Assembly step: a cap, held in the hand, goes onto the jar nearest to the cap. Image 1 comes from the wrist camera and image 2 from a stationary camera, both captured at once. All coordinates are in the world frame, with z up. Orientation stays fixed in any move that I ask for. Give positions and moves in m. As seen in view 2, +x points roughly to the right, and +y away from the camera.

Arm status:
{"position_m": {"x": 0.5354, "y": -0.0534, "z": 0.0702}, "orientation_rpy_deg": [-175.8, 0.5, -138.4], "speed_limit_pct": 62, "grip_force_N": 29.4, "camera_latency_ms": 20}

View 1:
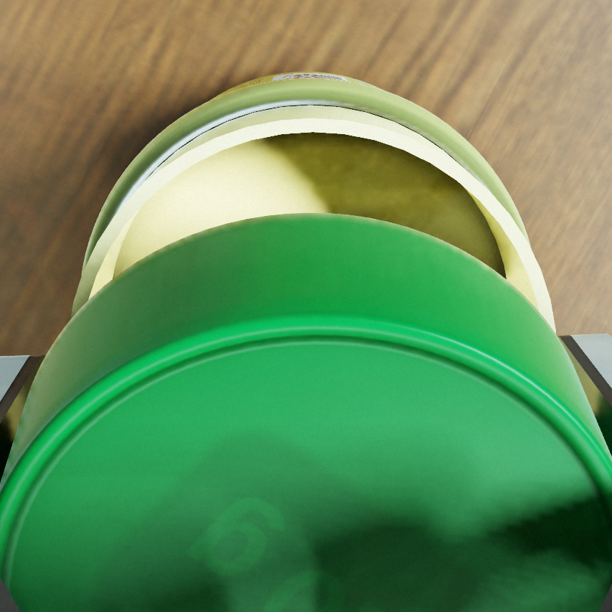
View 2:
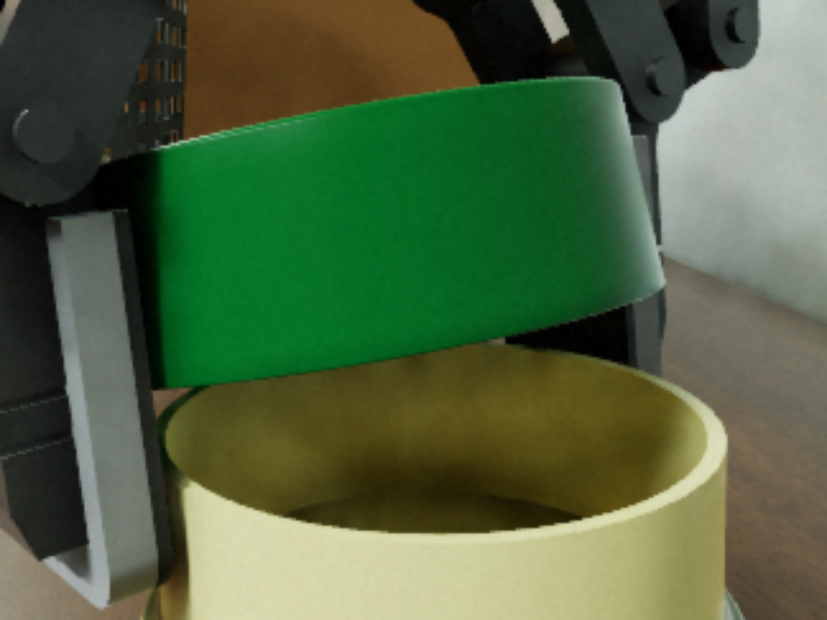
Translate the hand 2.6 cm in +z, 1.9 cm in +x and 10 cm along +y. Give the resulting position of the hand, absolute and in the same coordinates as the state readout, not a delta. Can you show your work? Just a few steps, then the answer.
Now at {"x": 0.5354, "y": -0.0534, "z": 0.0702}
Move by {"x": 0.0190, "y": 0.1000, "z": 0.0260}
x: 0.5354 + 0.0190 = 0.5544
y: -0.0534 + 0.1000 = 0.0466
z: 0.0702 + 0.0260 = 0.0962
So: {"x": 0.5544, "y": 0.0466, "z": 0.0962}
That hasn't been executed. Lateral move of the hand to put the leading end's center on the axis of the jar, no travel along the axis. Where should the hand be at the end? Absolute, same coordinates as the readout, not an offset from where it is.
{"x": 0.5423, "y": -0.0629, "z": 0.0702}
